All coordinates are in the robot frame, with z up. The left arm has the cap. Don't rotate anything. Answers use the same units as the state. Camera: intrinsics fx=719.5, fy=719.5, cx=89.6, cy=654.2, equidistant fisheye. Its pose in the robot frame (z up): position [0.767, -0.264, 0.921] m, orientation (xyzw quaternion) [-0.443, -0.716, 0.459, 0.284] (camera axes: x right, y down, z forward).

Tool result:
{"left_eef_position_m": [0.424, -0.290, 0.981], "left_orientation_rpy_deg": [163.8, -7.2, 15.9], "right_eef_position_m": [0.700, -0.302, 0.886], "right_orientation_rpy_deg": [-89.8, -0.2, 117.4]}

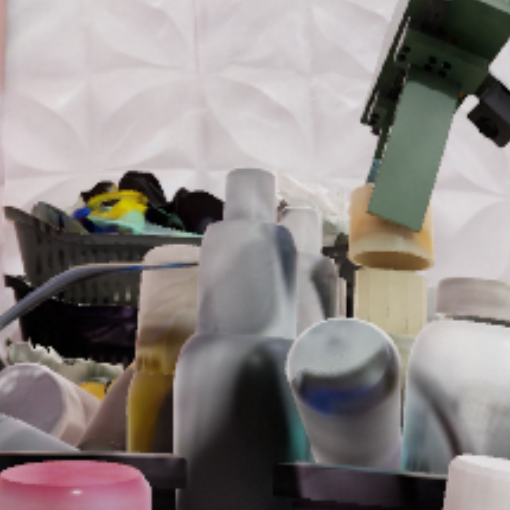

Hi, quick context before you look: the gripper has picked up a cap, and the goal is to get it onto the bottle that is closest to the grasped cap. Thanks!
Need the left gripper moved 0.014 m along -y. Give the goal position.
[0.424, -0.304, 0.981]
